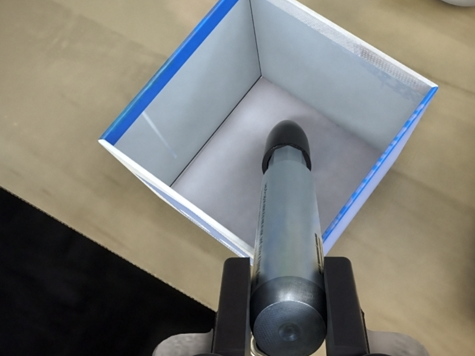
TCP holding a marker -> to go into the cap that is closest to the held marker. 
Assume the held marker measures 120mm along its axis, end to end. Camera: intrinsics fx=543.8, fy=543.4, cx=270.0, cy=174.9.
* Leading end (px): [287, 162]
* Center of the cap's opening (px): [286, 167]
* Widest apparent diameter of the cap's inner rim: 40 px
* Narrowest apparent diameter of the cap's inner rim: 37 px
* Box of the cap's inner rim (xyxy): [266, 148, 306, 185]
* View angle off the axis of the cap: 22 deg
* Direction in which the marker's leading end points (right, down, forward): [0.03, -0.37, 0.93]
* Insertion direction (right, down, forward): [0.04, -0.38, 0.92]
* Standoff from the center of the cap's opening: 1.6 mm
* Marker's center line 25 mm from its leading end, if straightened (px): [286, 185]
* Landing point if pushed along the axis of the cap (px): [287, 161]
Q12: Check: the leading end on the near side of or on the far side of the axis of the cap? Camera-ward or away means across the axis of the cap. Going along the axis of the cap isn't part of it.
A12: Near side
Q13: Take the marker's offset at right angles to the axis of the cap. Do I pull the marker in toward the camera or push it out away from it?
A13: Push it out away from the camera, 2.7 mm.
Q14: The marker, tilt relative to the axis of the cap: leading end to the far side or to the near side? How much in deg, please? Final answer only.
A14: 1 deg to the far side
